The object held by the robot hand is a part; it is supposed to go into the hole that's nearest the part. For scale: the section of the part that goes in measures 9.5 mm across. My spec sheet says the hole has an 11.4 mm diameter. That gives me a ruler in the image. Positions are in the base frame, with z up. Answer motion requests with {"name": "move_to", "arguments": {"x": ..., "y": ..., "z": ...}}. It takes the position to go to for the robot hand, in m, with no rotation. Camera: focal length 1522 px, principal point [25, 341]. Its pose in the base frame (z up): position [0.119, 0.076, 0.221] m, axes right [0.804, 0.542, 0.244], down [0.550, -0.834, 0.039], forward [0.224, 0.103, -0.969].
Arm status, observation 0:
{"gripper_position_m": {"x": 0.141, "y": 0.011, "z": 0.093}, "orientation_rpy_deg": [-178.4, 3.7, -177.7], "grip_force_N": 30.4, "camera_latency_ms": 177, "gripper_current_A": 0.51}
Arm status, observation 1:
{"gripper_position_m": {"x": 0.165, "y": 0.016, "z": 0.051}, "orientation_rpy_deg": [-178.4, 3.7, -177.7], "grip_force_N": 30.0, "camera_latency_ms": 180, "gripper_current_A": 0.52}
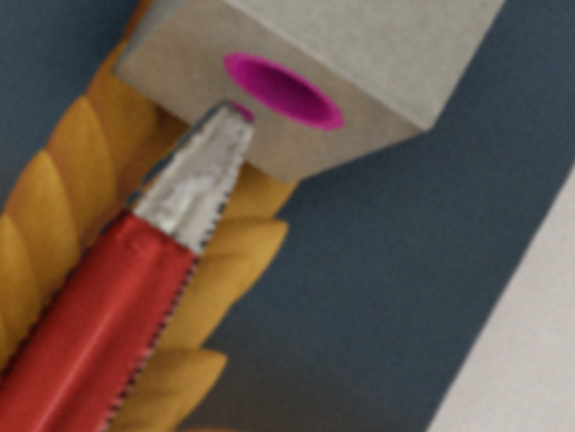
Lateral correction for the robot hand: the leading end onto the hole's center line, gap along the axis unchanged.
{"name": "move_to", "arguments": {"x": 0.167, "y": 0.016, "z": 0.053}}
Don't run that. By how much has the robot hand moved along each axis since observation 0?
{"x": 0.024, "y": 0.005, "z": -0.042}
